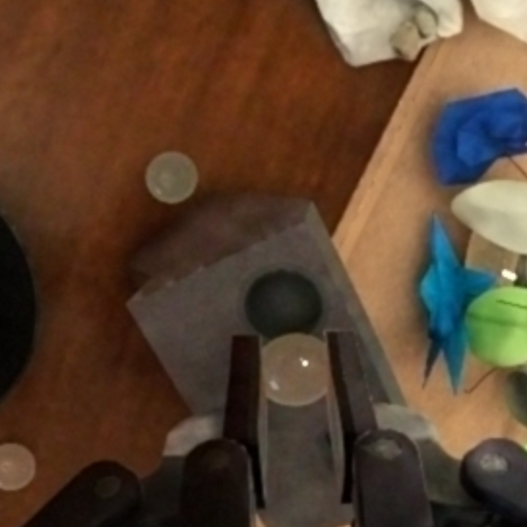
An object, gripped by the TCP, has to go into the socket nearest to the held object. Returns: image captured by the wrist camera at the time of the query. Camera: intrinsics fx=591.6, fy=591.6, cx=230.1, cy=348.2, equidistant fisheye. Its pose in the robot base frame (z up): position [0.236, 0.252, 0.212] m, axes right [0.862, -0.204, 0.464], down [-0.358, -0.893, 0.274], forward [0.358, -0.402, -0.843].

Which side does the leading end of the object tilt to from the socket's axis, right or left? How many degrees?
left, 10°

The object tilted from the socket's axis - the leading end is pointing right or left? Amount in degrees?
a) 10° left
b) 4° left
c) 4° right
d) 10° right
a

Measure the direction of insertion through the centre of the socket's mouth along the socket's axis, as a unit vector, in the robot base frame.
[0.65, 0.00, -0.76]

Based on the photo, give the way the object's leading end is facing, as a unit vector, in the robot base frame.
[0.55, 0.17, -0.82]

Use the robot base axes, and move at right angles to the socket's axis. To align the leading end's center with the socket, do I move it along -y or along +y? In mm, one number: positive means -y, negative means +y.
-6.8

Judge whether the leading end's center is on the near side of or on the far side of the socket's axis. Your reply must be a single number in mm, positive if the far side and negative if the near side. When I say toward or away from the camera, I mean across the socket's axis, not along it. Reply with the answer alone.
4.4
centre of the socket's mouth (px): (283, 306)
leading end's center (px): (294, 360)
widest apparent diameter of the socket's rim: 78 px
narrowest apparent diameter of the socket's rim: 71 px
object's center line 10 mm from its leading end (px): (296, 385)
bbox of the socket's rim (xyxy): [244, 270, 322, 341]
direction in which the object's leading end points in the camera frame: [0.06, -0.57, 0.82]
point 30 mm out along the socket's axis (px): (266, 356)
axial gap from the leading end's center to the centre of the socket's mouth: 20.1 mm
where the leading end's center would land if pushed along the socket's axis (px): (302, 327)
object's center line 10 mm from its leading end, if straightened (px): (290, 380)
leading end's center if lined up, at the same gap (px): (272, 337)
